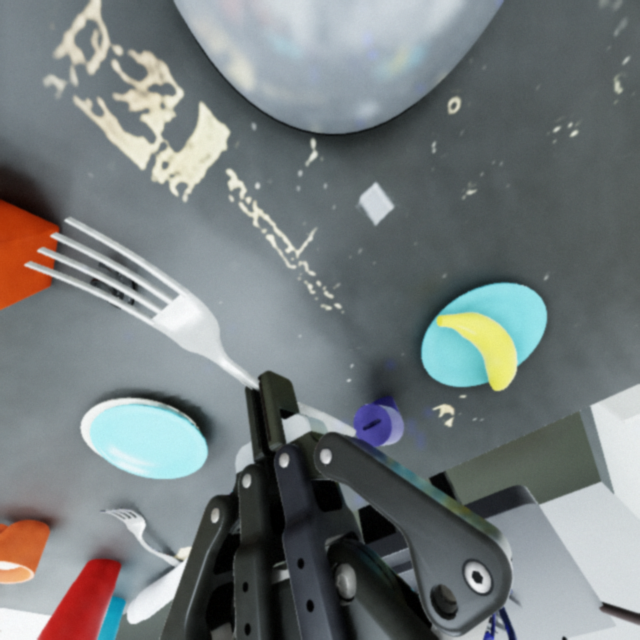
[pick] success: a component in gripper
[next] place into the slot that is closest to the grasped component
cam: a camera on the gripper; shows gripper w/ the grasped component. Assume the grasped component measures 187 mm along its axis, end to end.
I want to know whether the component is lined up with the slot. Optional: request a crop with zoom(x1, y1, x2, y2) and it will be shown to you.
zoom(290, 380, 410, 500)
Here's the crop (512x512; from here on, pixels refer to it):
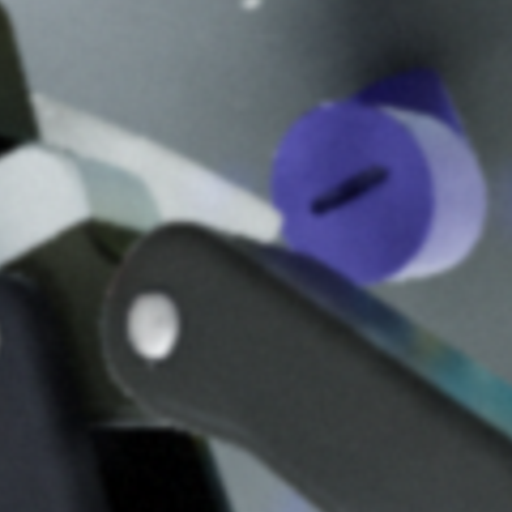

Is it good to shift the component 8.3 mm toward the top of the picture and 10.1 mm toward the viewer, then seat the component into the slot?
Not yet. Tilt the component's rear end 17.9° toward the bottom of the picture and 5.5° toward the viewer, pivoting on its leading end. Then make that move, and guide it straight in.
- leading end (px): [256, 244]
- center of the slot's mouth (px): [348, 190]
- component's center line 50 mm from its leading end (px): [81, 137]
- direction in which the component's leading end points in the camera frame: [0.57, 0.57, 0.59]
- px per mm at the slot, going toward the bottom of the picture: 5.9
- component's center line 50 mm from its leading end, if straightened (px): [100, 255]
